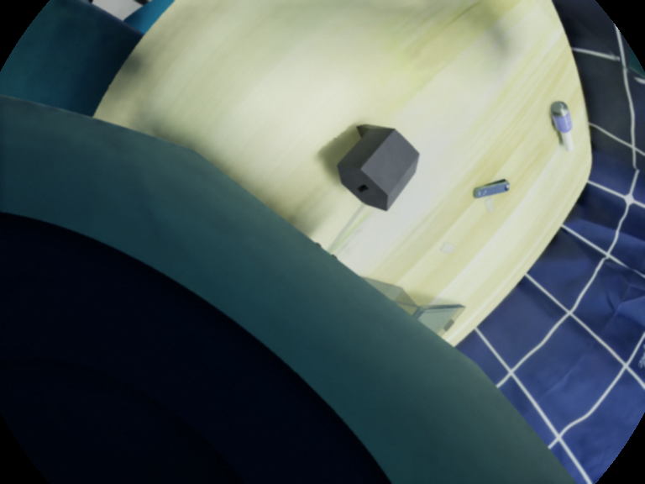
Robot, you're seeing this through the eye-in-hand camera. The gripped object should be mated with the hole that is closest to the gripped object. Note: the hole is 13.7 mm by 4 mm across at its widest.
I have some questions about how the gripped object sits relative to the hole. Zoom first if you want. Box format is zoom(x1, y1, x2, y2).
zoom(300, 170, 400, 270)
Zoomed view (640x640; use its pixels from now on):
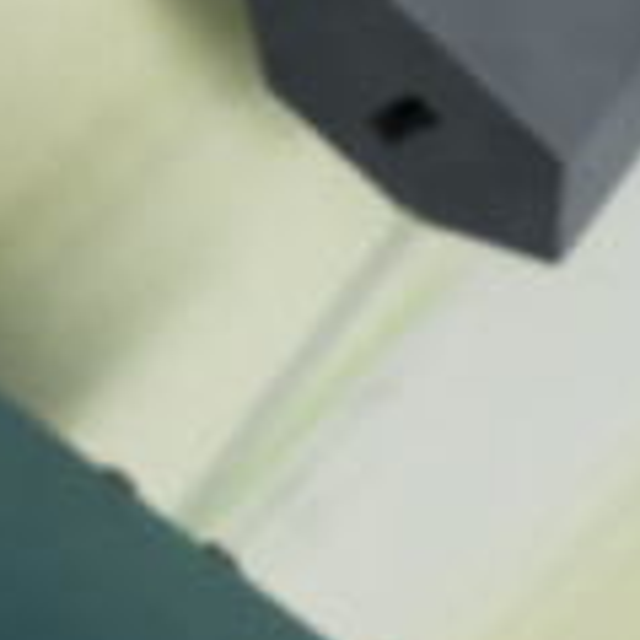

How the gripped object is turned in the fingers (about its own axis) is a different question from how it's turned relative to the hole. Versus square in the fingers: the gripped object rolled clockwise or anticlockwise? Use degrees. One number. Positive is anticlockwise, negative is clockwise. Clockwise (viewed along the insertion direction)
9

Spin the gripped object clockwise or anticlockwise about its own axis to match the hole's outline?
clockwise

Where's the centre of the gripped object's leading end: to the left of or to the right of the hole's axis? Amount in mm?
6.9 mm right

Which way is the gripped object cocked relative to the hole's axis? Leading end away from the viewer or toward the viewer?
toward

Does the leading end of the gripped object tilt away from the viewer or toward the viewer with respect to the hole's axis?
toward

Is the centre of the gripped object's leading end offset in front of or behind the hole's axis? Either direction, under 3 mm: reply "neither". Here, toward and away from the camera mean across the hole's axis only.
neither

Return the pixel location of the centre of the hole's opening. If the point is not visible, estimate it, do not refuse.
(401, 120)

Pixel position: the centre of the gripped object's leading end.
(407, 222)

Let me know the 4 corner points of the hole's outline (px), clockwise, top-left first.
(362, 120), (412, 92), (442, 120), (390, 146)

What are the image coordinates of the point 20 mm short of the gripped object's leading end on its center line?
(286, 383)

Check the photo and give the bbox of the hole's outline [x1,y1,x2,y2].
[362, 92, 442, 146]

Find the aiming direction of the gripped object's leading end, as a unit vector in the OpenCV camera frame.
[0.61, -0.79, 0.00]

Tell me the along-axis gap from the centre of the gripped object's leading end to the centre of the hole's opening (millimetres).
8.1

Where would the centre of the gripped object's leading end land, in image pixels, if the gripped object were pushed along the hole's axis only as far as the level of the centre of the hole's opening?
(454, 164)

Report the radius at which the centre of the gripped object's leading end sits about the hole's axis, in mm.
6.9
